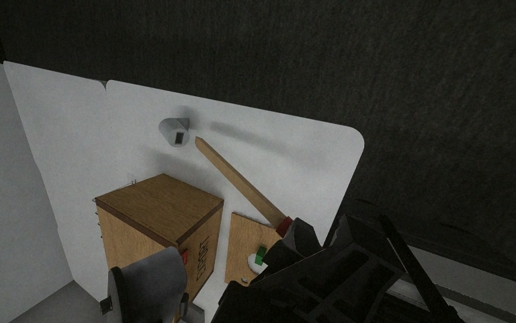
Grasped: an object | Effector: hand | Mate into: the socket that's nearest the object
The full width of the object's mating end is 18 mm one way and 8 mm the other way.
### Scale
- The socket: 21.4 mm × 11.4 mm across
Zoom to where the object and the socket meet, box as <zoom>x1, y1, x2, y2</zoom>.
<zoom>150, 100, 250, 200</zoom>
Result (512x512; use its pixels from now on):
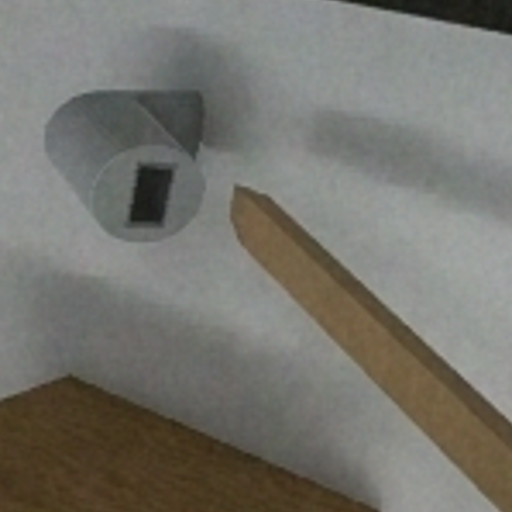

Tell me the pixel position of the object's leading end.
(234, 200)

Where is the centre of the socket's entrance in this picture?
(151, 195)

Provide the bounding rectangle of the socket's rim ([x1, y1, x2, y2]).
[128, 166, 173, 223]

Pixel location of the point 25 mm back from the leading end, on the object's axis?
(271, 236)

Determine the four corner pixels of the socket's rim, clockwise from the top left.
(139, 166), (173, 169), (161, 223), (128, 222)

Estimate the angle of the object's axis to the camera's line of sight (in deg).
39

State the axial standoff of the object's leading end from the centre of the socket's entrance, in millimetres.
21

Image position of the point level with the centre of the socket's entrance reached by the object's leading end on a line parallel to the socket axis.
(206, 172)

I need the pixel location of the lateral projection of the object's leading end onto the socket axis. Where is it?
(178, 226)

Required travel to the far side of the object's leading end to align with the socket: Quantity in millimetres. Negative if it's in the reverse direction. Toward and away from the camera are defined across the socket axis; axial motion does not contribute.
-6

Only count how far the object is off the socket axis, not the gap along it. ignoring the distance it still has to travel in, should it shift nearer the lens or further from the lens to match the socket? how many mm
nearer the lens, 6 mm
